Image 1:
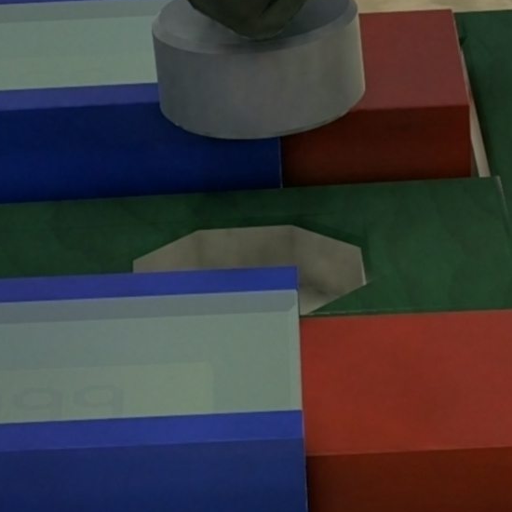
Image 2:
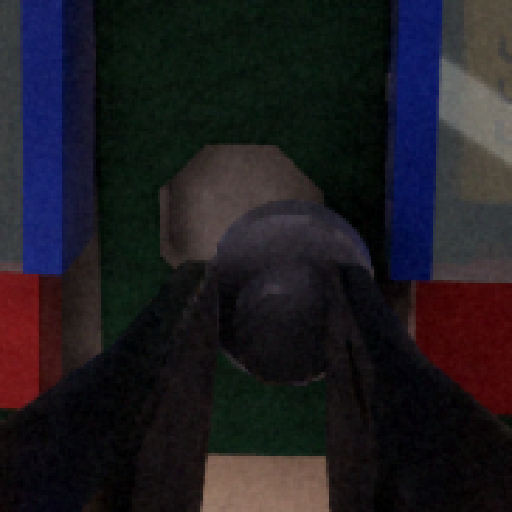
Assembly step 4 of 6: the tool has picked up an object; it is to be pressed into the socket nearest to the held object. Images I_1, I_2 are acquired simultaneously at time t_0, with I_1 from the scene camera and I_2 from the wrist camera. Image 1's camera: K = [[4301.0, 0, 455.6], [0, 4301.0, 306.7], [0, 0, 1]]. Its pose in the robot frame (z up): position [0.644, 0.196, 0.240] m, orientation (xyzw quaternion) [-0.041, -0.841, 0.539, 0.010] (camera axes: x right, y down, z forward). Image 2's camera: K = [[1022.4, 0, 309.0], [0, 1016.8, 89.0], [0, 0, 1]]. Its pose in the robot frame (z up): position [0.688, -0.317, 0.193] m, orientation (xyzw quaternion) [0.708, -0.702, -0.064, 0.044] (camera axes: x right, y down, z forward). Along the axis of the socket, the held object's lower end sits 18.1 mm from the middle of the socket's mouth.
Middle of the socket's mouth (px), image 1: (248, 266)
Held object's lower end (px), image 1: (263, 102)
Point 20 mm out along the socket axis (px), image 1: (240, 119)
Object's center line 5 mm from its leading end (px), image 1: (259, 65)
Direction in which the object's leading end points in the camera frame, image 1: [0.08, 0.91, 0.41]
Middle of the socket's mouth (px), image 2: (240, 225)
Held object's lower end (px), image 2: (291, 277)
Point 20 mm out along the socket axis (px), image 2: (228, 261)
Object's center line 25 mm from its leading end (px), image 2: (286, 330)
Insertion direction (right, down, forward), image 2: [0.03, -0.15, 0.99]
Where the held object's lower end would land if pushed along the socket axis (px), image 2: (296, 243)
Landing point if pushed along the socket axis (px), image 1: (269, 233)
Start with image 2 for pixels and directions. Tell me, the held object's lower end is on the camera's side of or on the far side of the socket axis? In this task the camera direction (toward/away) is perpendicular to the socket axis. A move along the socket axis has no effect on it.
Far side
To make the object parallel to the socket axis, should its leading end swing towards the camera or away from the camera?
Towards
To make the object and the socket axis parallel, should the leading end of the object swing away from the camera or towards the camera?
Towards
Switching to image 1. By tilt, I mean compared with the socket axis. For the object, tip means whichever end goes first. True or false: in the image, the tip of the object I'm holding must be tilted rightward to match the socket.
False
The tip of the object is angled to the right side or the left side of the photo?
It is angled to the right side.
